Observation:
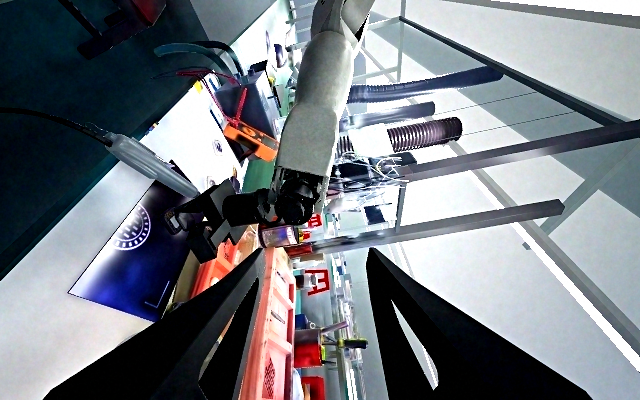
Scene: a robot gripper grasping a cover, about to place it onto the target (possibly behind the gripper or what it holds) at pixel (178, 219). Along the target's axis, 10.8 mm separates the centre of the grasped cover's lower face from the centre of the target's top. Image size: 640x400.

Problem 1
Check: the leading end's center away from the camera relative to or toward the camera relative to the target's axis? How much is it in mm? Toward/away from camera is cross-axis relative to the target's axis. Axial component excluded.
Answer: Hard to tell from this view: probably between 4.0 mm toward and 6.0 mm away. I'd look again from closer, or from another side.
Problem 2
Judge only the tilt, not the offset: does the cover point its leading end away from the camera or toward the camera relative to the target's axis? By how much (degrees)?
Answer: away, 3°
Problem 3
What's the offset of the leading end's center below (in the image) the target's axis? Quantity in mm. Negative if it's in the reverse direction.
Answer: 0.5
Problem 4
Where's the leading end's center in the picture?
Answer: (184, 218)
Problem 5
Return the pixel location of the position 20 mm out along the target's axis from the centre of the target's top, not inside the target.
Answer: (188, 217)
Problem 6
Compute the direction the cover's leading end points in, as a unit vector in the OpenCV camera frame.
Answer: [-0.98, 0.16, 0.14]
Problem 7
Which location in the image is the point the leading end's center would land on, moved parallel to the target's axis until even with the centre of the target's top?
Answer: (179, 219)
